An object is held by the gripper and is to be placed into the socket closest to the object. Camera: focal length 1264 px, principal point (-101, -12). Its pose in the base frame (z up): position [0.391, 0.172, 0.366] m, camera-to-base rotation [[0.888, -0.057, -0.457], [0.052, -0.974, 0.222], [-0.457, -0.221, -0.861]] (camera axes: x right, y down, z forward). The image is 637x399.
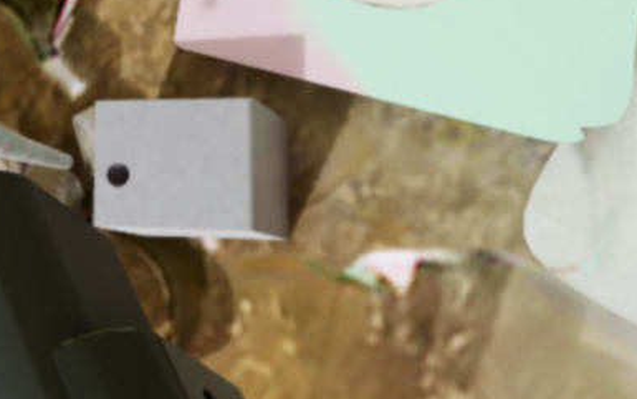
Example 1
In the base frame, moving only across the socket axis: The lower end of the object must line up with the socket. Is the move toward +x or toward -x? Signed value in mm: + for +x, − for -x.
3.3

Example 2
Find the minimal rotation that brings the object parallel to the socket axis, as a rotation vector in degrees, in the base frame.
[-1, -1, 0]

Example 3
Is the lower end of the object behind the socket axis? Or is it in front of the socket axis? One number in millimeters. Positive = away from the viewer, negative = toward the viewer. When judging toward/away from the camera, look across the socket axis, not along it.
3.2

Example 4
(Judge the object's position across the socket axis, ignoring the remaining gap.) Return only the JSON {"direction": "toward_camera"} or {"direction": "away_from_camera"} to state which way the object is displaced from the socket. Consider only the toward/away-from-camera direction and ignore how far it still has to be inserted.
{"direction": "away_from_camera"}
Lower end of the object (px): (66, 162)
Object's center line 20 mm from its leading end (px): (37, 154)
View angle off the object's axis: 20 degrees
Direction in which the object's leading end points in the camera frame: [0.44, 0.21, 0.87]
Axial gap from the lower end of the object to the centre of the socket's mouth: 30.1 mm
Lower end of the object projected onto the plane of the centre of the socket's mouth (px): (105, 173)
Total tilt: 1 degree
